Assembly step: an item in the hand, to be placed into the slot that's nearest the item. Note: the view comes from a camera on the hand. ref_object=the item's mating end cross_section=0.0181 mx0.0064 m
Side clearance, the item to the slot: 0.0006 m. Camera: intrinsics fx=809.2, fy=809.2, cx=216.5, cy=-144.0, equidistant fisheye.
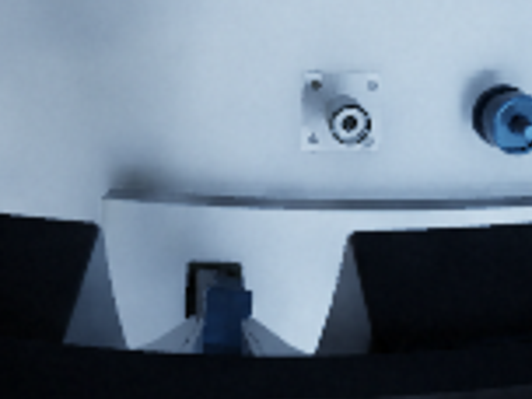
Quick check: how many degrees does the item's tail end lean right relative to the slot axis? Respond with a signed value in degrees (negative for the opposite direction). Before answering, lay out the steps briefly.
Leading end at (223, 312)
20 mm back along its center line: (221, 353)
If it were straight, that would be at (219, 353)
The difference has a component of 1.9 px right
At about 5.22 px/mm, that's 1.9 / 5.22 = 0.4 mm
Its tail end leans asin(0.4 / 20) = 1° that way, so its leading end points left
=> +1
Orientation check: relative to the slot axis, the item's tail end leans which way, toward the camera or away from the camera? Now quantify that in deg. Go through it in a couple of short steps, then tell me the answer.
If it were straight, the item would be seen about 24° from end-on
It's seen about 25° from end-on
Its tail end leans 25 - 24 = 1° away from the camera, so its leading end points toward the camera
=> away, 1°
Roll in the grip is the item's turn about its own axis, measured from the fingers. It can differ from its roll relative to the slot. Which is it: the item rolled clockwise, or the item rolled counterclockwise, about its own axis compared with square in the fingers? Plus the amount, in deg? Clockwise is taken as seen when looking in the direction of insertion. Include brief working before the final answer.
Across its leading end, its midline runs from (208, 310) to (237, 314)
Square in the fingers, that would run from (208, 312) to (237, 313)
So it's rolled about 7° clockwise
=> clockwise, 7°
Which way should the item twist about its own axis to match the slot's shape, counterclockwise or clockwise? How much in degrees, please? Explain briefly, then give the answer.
Across its leading end, its midline runs from (208, 310) to (237, 314)
Matched to the slot, that would run from (208, 312) to (237, 313)
So it's rolled about 6° clockwise
=> counterclockwise, 6°
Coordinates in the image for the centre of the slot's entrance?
(212, 309)
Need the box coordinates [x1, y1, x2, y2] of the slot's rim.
[193, 269, 232, 348]
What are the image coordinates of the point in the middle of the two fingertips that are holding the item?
(220, 334)
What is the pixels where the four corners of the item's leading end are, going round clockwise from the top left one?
(214, 274), (244, 278), (231, 350), (202, 346)
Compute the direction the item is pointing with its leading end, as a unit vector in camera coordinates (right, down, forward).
[0.02, 0.14, 0.99]
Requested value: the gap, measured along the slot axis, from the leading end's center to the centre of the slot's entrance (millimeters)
1.0 mm
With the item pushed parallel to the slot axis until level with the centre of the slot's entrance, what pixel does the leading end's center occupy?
(223, 311)
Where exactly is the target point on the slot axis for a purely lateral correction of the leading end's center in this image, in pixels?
(212, 311)
